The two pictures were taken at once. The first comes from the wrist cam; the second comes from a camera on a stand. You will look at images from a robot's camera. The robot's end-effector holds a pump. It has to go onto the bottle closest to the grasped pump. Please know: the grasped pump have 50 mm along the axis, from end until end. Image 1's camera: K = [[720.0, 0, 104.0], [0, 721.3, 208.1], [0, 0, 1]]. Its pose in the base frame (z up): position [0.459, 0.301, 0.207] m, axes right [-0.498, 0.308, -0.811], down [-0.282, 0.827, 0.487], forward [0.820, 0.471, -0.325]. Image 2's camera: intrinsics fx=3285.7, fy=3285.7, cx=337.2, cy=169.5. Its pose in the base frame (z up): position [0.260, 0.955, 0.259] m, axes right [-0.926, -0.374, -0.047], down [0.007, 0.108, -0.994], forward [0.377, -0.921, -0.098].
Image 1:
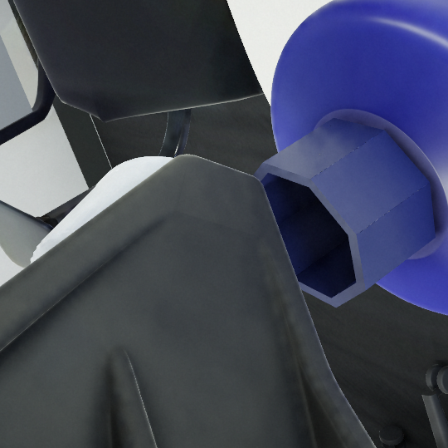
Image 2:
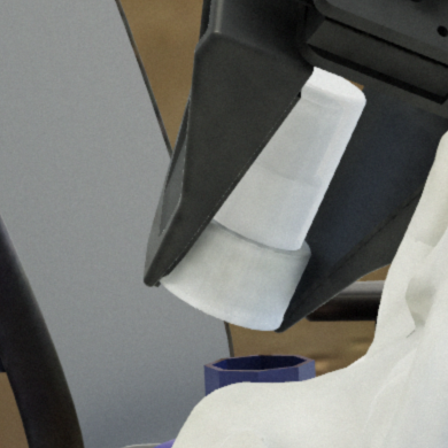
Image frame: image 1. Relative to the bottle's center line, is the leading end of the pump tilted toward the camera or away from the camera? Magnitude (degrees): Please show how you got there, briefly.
If it were straight, the pump would be seen about 68° from end-on
It's seen about 45° from end-on
Its tail end leans 68 - 45 = 23° toward the camera, so its leading end points away from the camera
Final answer: away, 23°
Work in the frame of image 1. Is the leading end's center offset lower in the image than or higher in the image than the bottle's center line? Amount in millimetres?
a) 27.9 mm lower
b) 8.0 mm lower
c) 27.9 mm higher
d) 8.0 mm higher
d
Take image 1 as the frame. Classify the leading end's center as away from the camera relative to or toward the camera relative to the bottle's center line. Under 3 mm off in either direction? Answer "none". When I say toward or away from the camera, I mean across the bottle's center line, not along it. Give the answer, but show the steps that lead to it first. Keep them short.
Image 1: leading end at [178, 245], bottle at [300, 236]
Image 2: leading end at [217, 297], bottle at [259, 362]
Let g be the gap along the axis, d the offset away from image 1's camera, and s the offset downward in image 1
s ≈ -8.0 mm
In image 1 it looks 13.8 mm out along the axis: 0.86 g + 0.51 d + 0.02 s = 13.8
In image 2 it looks -7.8 mm across the axis (right is positive): -0.97 d + 0.25 s = -7.8
Solving: g = 12.7 mm, d = 6.0 mm
Final answer: away
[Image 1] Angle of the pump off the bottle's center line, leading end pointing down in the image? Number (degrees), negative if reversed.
-15
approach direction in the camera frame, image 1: [0.81, -0.49, 0.32]
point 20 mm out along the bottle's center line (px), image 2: [254, 263]
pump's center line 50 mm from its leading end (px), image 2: [317, 77]
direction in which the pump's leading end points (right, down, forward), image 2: [-0.41, 0.89, 0.22]
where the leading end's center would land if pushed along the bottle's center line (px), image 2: [220, 359]
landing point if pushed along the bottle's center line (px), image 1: [247, 200]
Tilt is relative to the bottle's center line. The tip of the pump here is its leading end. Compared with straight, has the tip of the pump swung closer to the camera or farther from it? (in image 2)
farther
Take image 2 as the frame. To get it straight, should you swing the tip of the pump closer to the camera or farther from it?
closer
